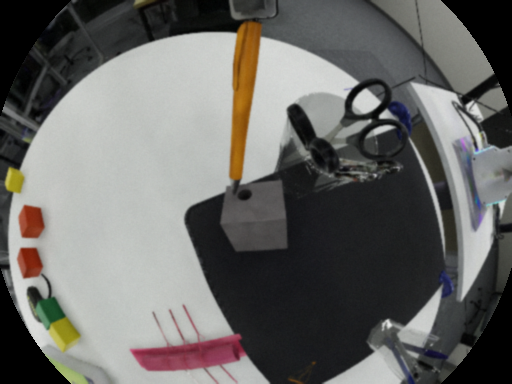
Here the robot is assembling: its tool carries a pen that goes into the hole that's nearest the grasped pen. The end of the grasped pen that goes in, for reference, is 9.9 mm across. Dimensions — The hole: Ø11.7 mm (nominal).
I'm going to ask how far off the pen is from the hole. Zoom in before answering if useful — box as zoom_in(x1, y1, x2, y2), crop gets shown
zoom_in(170, 120, 270, 220)
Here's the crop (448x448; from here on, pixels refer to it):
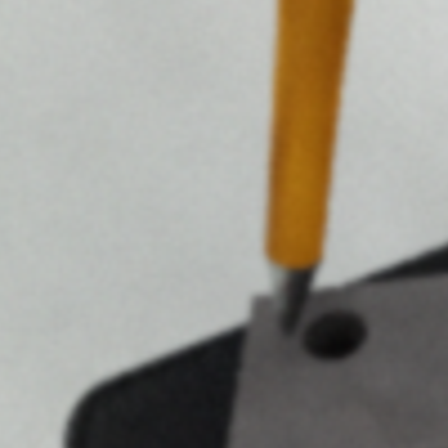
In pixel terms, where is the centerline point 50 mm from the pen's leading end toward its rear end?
(307, 74)
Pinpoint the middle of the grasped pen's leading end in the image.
(288, 331)
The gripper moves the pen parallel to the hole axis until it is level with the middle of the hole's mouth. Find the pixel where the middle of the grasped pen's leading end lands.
(288, 332)
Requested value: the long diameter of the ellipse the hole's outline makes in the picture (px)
66 px
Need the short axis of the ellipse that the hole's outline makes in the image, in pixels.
47 px
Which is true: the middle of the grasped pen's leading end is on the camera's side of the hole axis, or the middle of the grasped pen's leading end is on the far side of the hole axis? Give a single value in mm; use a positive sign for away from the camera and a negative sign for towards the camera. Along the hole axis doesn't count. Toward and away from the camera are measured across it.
4.2
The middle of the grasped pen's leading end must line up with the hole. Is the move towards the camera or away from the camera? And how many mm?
towards, 4.2 mm
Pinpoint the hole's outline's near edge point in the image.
(342, 358)
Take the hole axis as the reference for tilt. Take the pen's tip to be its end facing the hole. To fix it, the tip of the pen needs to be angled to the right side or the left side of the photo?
It needs to be angled to the right side.
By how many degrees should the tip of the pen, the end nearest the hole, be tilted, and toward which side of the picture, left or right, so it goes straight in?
17° to the right
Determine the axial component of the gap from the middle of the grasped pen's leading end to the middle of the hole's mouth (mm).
0.4 mm
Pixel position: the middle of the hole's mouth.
(334, 335)
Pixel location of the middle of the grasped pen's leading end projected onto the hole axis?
(334, 333)
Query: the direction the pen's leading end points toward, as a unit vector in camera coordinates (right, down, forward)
[-0.13, 0.74, 0.66]
